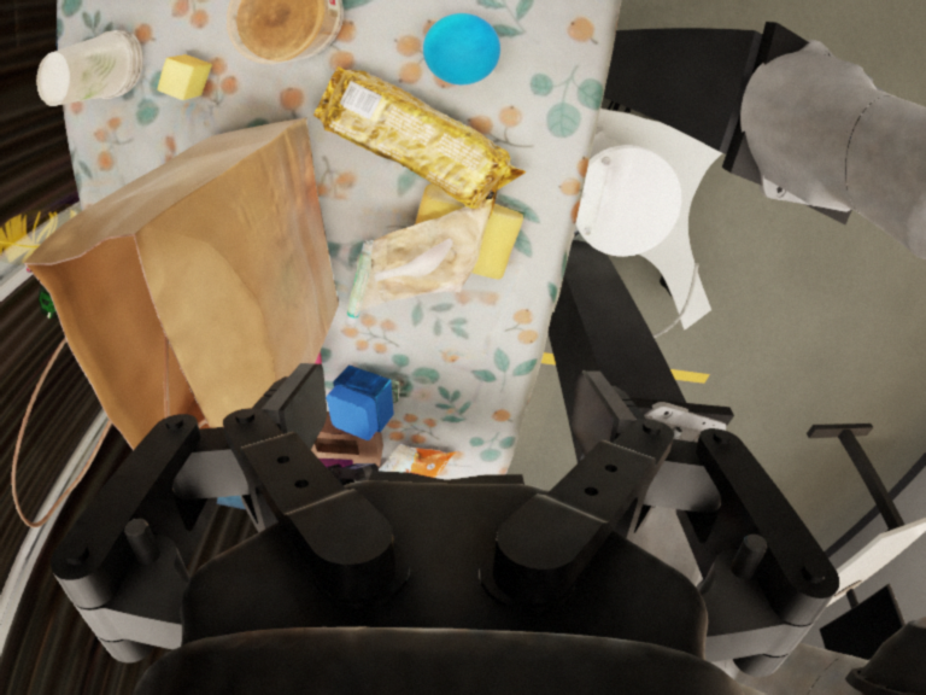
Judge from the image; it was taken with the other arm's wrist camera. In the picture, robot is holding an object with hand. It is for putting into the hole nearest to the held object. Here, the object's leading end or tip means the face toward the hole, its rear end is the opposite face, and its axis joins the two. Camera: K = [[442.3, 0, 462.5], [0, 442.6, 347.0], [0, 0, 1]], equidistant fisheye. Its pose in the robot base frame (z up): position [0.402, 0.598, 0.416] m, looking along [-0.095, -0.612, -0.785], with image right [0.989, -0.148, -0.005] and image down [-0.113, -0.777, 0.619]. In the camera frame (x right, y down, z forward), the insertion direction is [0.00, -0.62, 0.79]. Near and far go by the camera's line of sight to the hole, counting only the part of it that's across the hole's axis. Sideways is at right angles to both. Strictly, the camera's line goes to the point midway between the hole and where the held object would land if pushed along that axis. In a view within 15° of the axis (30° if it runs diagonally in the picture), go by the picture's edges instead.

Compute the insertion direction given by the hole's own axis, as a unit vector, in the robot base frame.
[0.00, 0.00, -1.00]
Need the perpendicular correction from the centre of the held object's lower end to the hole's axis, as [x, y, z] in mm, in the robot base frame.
[2.8, 5.2, 0.0]
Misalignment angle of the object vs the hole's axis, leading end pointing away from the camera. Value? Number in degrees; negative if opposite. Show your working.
If it were straight, the object would be seen about 56° from end-on
It's seen about 32° from end-on
Its rear end leans 56 - 32 = 24° nearer to the camera, so its leading end points further from the camera
=> 24
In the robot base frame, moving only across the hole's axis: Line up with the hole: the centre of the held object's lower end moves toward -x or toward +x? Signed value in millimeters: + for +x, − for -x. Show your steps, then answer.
Move to the right ≈ -0.1 mm, along [0.87, -0.49, 0.00]
Move further from the camera ≈ -5.9 mm, along [-0.49, -0.87, 0.00]
x: -0.1 × 0.87 + -5.9 × -0.49 = 2.8 mm
=> 2.8
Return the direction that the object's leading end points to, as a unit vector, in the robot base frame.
[-0.16, -0.38, -0.91]
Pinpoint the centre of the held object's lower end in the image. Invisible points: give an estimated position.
(330, 468)
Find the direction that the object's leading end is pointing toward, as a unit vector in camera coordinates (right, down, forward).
[-0.10, -0.25, 0.96]
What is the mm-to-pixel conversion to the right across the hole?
0.7
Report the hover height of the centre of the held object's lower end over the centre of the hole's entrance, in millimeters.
34.5 mm
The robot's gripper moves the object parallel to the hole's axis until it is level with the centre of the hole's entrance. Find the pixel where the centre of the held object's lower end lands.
(335, 448)
